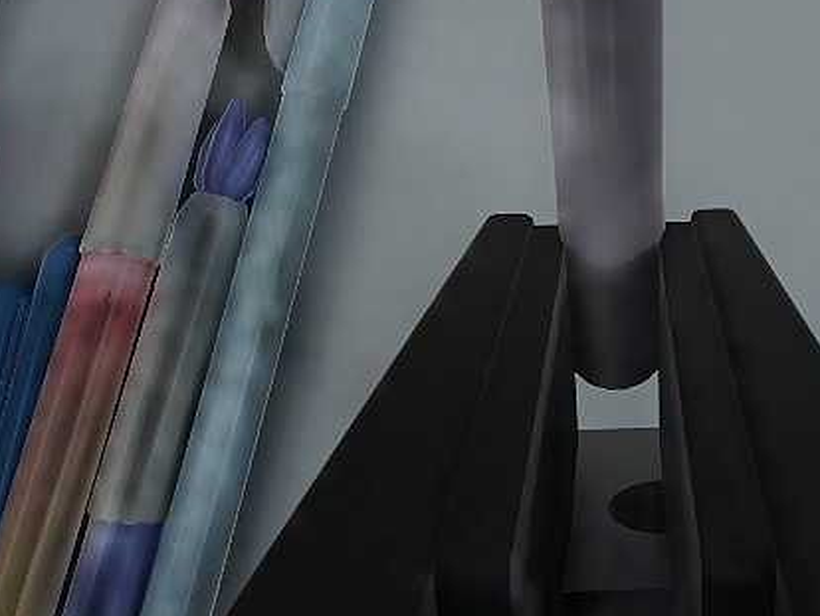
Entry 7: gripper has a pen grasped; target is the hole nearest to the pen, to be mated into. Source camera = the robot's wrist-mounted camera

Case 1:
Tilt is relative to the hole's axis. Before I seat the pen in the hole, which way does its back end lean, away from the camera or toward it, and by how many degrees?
Toward the camera, by 24.8 degrees.

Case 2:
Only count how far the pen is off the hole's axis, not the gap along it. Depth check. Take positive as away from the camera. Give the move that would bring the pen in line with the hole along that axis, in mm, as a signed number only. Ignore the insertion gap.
-7.3

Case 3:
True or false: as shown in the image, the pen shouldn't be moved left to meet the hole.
True

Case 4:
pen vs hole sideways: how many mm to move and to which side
4.1 mm, right
